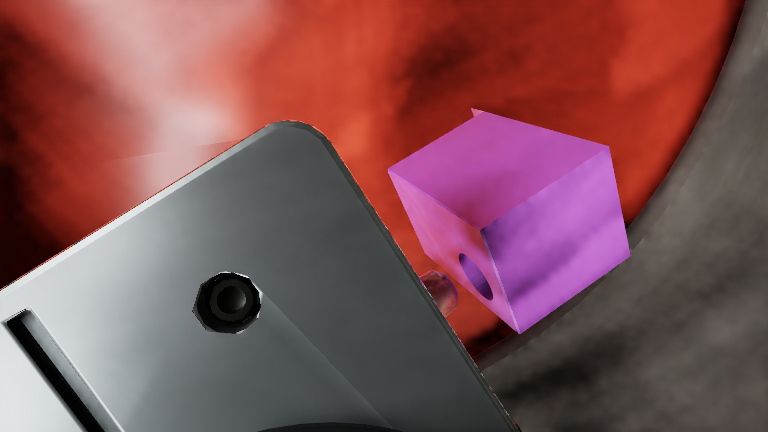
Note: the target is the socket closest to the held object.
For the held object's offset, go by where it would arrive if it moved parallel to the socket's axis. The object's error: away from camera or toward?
Toward the camera.
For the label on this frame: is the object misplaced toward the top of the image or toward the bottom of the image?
Top
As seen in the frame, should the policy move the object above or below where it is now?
Below
